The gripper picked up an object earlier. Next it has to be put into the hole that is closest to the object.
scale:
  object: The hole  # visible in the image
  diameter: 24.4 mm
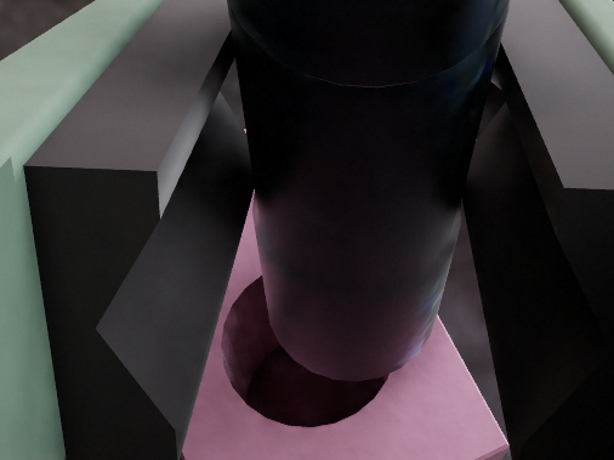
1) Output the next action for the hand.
Swing the object's rear end 2.1° closer to the camera, pivoting on its lower end. Move the object 6 mm left and 4 mm closer to the camera. Then push it straight in.
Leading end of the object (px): (352, 304)
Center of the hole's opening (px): (308, 341)
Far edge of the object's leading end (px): (345, 229)
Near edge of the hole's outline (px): (313, 427)
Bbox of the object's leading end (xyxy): [267, 229, 436, 385]
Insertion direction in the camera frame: [0.02, 0.38, 0.92]
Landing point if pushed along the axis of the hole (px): (352, 311)
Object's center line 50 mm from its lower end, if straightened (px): (350, 102)
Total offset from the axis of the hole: 8 mm
